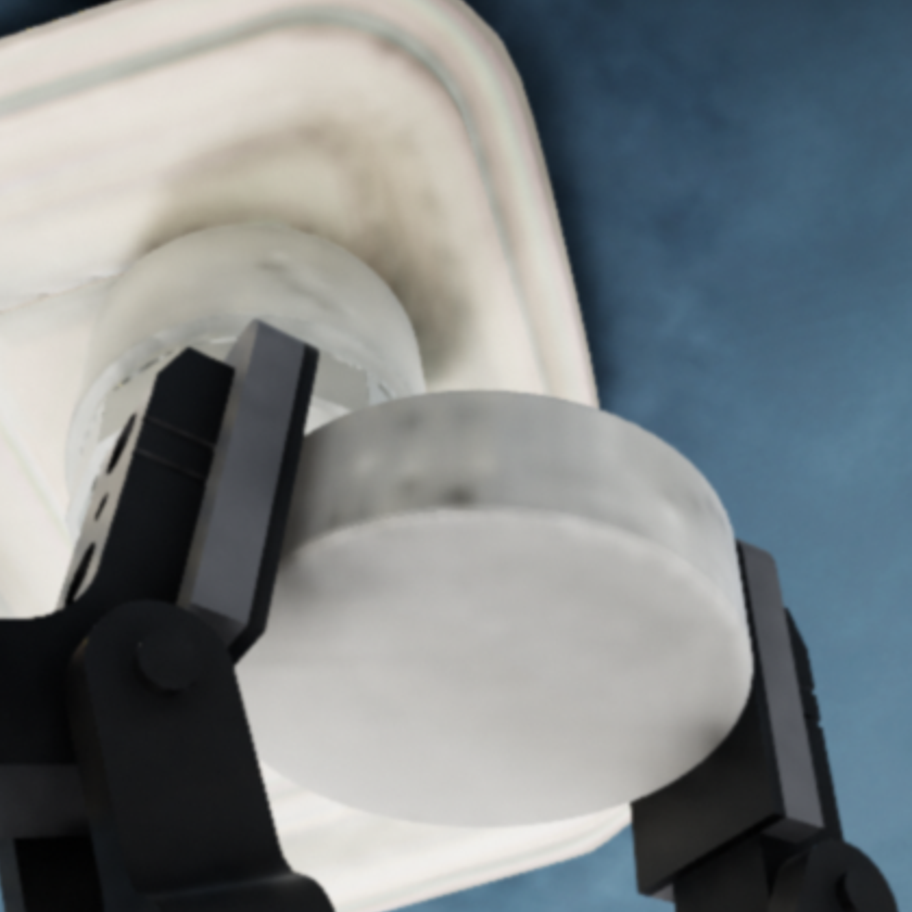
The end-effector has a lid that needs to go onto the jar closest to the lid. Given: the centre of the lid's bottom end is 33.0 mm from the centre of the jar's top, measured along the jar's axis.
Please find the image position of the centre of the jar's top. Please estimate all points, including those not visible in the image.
[253, 539]
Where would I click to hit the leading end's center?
[481, 571]
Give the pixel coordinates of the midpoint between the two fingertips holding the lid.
[485, 506]
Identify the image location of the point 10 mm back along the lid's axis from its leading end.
[480, 646]
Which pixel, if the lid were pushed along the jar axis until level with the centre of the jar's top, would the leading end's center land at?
[448, 410]
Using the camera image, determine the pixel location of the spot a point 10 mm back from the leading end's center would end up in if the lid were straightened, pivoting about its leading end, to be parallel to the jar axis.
[494, 631]
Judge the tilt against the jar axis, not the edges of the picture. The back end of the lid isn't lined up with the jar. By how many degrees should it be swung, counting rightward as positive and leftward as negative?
+8.0°
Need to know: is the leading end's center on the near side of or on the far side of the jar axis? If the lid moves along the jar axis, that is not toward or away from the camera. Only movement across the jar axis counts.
Near side
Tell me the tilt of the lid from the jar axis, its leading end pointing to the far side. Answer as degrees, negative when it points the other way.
-11.9
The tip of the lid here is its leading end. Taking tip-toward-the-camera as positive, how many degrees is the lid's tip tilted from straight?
11.9 degrees
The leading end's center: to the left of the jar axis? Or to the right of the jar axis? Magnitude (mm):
26 mm right
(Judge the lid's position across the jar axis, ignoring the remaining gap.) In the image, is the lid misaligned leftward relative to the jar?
No
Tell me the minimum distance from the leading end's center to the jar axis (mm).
32
